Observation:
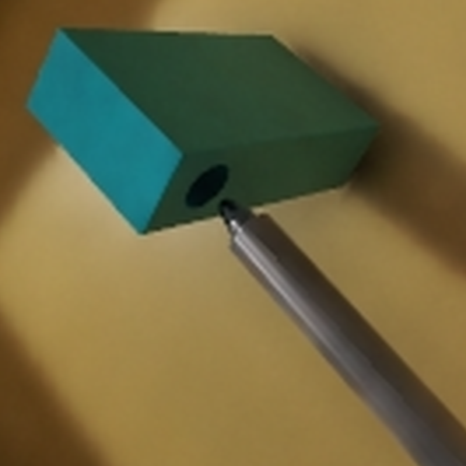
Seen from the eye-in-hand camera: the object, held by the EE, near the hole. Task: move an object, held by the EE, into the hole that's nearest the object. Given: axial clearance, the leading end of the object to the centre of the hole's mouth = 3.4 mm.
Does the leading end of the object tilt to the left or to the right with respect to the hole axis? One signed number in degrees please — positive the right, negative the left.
2
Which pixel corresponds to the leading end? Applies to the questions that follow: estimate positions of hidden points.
(221, 200)
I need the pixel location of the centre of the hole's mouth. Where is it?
(207, 186)
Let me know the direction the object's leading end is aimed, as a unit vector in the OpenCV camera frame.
[-0.65, -0.61, 0.44]
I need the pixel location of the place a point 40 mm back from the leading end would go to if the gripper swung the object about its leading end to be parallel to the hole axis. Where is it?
(402, 385)
